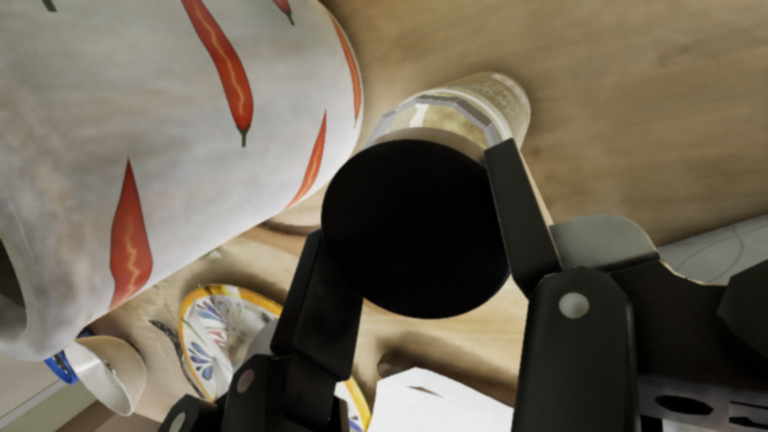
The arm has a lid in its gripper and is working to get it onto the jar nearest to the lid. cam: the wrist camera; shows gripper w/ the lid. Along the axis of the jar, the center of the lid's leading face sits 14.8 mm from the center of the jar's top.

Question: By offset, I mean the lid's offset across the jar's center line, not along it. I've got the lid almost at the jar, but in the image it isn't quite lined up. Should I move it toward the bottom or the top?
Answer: top
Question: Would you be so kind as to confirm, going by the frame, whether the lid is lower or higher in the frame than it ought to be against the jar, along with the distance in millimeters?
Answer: Lower, 8.1 mm
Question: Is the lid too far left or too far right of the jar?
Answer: right
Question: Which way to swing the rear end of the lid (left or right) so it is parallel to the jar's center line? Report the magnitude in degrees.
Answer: Left, 7 deg
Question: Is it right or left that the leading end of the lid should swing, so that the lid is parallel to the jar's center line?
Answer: Right
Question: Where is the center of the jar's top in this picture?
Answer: (426, 172)
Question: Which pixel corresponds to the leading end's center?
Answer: (421, 217)
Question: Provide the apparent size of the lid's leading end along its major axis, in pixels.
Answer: 182 px
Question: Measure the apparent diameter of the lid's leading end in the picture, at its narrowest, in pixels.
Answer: 162 px
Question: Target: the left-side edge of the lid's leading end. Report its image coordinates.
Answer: (338, 206)
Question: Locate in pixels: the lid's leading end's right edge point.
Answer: (517, 231)
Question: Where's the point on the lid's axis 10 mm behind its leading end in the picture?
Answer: (413, 234)
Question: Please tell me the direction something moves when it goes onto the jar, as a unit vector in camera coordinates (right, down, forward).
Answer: [0.42, -0.39, 0.82]
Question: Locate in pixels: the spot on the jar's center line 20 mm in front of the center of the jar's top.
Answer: (402, 195)
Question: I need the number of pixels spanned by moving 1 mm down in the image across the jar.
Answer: 3.1
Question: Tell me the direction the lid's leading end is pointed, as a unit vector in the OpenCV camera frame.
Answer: [0.31, -0.41, 0.86]
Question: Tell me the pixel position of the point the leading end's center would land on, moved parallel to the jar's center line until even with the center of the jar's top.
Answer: (437, 199)
